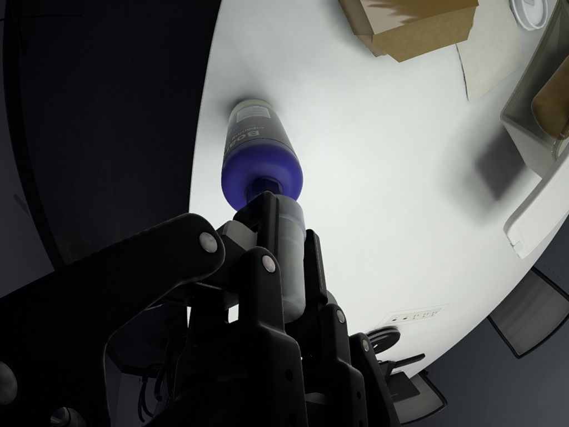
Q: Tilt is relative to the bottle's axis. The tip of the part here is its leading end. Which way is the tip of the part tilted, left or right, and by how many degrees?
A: Right, 7.2 degrees
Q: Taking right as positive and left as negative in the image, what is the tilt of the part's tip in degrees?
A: 7.2°
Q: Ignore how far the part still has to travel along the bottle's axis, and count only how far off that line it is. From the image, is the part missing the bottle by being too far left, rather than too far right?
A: No
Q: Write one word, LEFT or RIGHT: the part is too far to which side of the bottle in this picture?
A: RIGHT
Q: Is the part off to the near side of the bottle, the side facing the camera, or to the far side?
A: near
